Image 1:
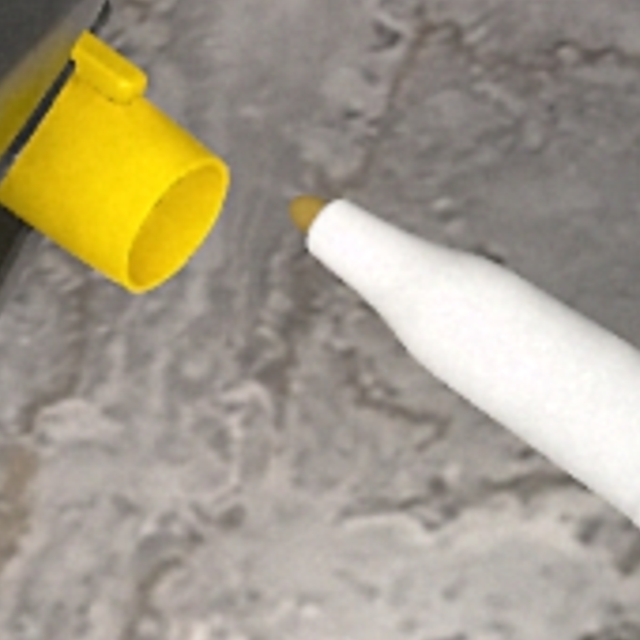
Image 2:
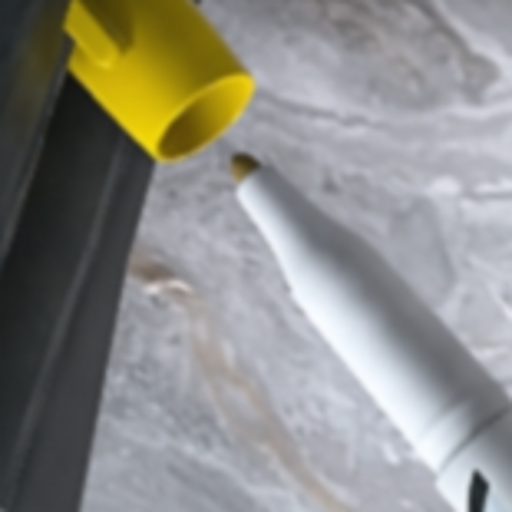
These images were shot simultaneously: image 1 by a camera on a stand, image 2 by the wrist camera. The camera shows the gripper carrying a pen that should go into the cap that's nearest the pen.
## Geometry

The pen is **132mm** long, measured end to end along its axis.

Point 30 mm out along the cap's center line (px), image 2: (430, 375)
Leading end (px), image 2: (233, 155)
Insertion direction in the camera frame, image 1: [-0.74, -0.57, 0.36]
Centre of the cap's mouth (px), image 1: (177, 226)
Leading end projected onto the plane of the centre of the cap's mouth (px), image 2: (185, 99)
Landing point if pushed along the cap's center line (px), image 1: (217, 149)
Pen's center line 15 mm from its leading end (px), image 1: (479, 327)
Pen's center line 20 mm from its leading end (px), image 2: (385, 333)
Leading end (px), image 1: (291, 201)
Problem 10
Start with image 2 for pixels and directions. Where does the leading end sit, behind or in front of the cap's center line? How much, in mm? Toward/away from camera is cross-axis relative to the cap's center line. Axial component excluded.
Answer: In front, 6.1 mm
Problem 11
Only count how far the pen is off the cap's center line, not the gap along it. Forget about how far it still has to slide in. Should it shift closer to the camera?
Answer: No
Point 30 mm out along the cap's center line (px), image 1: (540, 490)
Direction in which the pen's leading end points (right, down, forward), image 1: [-0.74, -0.55, 0.38]
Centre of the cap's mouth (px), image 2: (205, 118)
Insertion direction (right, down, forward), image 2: [-0.66, -0.74, 0.16]
